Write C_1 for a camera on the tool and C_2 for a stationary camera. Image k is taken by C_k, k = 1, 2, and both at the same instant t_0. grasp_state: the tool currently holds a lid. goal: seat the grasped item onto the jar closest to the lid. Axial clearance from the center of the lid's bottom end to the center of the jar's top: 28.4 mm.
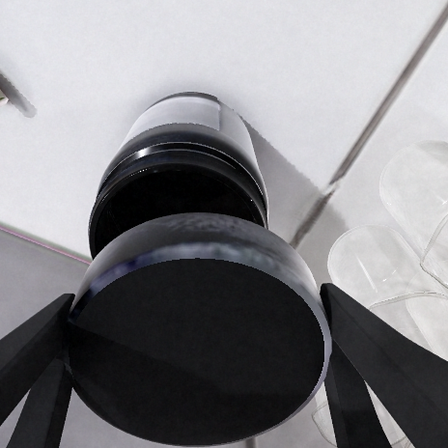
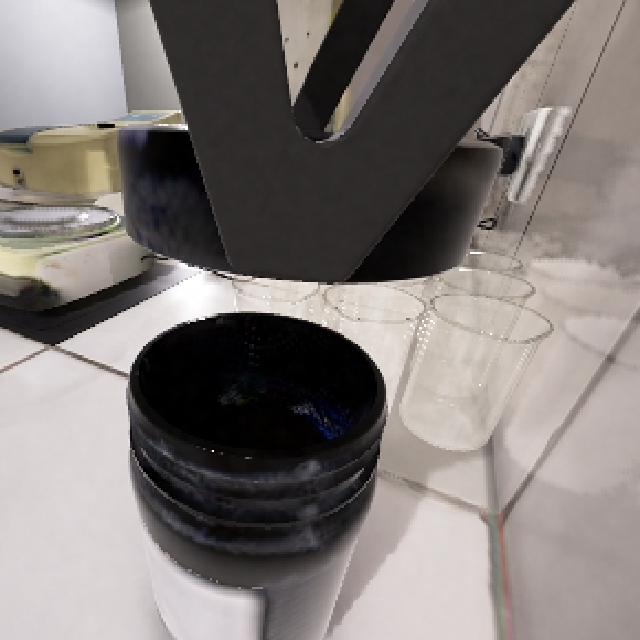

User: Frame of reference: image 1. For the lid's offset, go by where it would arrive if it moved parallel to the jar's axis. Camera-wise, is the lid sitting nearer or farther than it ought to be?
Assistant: farther

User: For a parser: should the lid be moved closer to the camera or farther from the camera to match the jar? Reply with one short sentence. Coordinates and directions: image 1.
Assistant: It should be moved closer to the camera.

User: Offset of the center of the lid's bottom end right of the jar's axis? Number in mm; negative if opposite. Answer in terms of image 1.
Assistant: 7.8

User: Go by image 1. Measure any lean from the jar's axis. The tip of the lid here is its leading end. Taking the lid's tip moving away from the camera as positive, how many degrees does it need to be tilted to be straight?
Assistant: 2°

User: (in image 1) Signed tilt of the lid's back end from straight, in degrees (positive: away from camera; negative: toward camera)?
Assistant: +2°
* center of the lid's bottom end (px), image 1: (198, 317)
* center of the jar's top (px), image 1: (178, 247)
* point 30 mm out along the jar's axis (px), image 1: (170, 305)
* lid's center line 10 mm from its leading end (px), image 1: (198, 343)
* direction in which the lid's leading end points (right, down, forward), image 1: [-0.02, -0.47, 0.88]
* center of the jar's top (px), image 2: (256, 363)
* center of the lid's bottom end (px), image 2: (287, 229)
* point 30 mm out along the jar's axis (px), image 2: (263, 228)
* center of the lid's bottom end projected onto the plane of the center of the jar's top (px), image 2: (276, 347)
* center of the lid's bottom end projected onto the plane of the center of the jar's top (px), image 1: (201, 261)
